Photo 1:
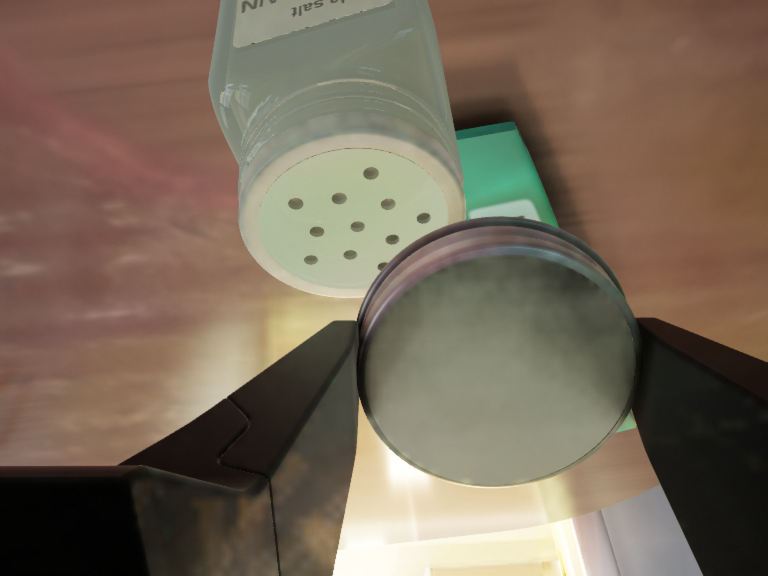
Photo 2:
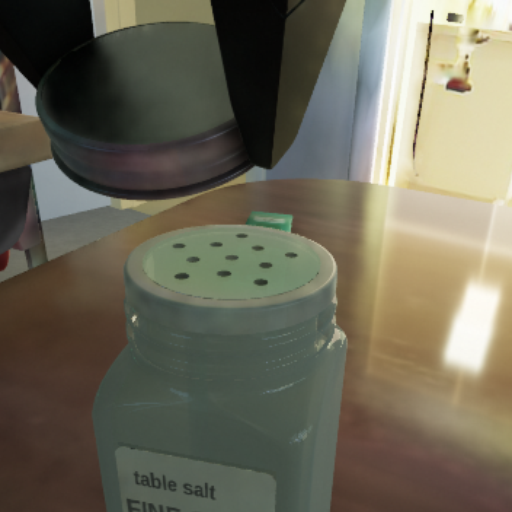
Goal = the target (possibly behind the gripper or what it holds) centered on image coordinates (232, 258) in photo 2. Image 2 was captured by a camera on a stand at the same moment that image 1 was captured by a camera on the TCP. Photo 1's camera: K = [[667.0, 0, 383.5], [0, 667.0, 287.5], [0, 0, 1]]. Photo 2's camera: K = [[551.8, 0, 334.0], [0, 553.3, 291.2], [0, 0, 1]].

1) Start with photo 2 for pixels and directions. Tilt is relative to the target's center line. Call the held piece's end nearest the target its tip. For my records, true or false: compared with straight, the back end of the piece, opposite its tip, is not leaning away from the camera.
True
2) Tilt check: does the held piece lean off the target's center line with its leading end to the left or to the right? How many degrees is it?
9 deg right
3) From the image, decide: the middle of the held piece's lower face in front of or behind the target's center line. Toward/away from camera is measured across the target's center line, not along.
Behind
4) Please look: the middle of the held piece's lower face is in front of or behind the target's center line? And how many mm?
19.9 mm behind
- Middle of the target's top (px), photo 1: (355, 226)
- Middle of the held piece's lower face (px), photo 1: (490, 345)
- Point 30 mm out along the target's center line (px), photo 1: (368, 372)
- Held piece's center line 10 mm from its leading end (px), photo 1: (497, 377)
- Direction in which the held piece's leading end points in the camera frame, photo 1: [0.03, -0.41, 0.91]
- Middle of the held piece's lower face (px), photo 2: (170, 125)
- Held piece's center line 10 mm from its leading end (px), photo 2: (158, 78)
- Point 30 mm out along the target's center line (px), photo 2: (232, 89)
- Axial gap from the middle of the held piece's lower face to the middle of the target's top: 20.1 mm
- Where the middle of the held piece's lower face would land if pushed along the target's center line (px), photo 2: (175, 222)
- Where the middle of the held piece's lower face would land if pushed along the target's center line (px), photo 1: (469, 256)
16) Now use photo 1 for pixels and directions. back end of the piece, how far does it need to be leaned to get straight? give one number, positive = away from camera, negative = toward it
+26°
